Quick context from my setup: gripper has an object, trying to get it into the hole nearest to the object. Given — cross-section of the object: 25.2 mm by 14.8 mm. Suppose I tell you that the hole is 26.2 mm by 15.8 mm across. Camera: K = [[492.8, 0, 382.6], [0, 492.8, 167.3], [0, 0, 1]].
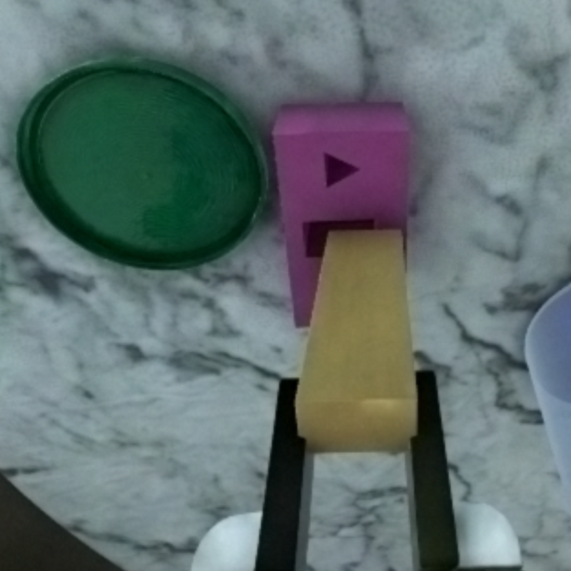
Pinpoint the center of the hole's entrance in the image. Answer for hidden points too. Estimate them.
(340, 238)

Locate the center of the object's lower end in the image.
(365, 248)

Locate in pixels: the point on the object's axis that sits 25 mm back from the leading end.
(363, 289)

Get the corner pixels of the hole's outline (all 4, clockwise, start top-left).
(301, 221), (376, 219), (377, 254), (305, 257)

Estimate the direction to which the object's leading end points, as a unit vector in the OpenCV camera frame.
[-0.01, -0.35, 0.94]

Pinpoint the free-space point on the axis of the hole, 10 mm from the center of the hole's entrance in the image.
(340, 256)

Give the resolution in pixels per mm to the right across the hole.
2.8

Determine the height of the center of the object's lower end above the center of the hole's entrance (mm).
5.4 mm

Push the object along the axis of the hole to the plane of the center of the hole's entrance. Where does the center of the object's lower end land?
(365, 238)

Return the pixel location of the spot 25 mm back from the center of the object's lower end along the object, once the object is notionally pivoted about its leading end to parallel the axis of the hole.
(368, 298)

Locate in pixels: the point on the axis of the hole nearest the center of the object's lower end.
(340, 248)

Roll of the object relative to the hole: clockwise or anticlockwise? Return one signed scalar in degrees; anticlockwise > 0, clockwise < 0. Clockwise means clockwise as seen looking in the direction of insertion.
1

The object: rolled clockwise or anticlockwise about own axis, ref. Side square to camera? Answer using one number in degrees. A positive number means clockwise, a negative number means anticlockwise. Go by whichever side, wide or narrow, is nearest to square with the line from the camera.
-4

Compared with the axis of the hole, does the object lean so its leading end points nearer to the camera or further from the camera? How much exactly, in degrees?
further, 8°

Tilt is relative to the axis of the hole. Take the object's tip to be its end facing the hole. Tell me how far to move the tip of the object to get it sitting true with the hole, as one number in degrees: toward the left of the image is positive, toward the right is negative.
3°

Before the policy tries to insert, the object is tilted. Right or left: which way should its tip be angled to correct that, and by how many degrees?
Left, 3 degrees
